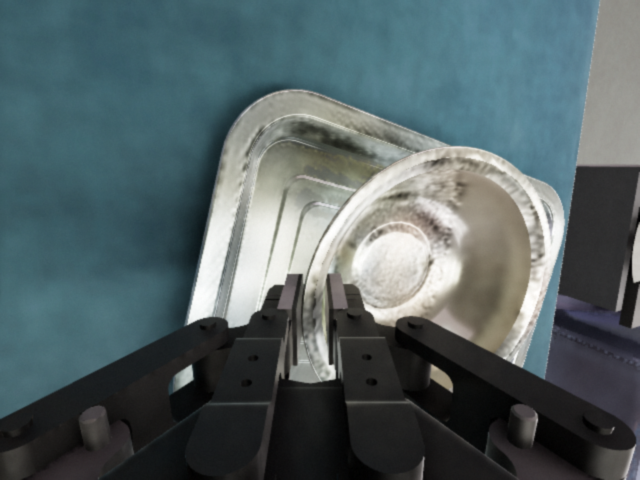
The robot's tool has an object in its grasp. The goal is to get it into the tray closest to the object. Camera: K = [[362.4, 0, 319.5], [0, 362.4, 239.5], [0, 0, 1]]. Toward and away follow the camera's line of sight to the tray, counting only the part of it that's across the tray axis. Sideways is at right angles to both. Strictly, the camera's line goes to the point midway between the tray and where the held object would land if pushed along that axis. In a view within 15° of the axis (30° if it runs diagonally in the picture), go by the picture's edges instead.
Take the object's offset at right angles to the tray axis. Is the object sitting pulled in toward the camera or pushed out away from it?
Pulled in toward the camera, 26.5 mm.

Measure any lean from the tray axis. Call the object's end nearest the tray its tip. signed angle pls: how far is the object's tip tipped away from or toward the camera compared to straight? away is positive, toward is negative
+2°

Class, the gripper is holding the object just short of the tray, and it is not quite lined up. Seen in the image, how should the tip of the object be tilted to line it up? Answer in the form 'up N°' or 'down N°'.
down 5°

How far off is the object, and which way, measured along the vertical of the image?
11.2 mm toward the top

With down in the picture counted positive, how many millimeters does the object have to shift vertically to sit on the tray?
11.2 mm
